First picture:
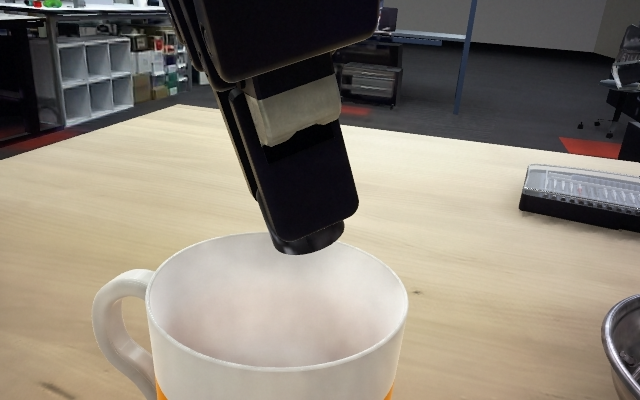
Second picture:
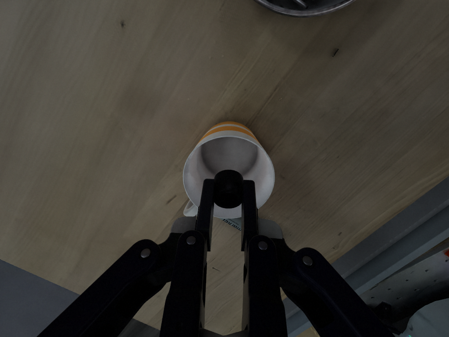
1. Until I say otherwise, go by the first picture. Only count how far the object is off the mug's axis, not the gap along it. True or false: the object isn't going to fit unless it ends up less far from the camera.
True

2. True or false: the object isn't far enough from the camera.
False

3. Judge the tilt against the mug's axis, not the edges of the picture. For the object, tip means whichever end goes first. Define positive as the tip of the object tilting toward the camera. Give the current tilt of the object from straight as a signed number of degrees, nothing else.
-6

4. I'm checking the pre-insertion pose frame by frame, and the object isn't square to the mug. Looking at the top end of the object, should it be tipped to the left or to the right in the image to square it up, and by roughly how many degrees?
To the right, about 19°

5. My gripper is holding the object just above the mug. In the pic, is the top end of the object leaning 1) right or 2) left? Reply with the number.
2

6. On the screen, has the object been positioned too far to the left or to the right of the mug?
It has been positioned too far to the right.
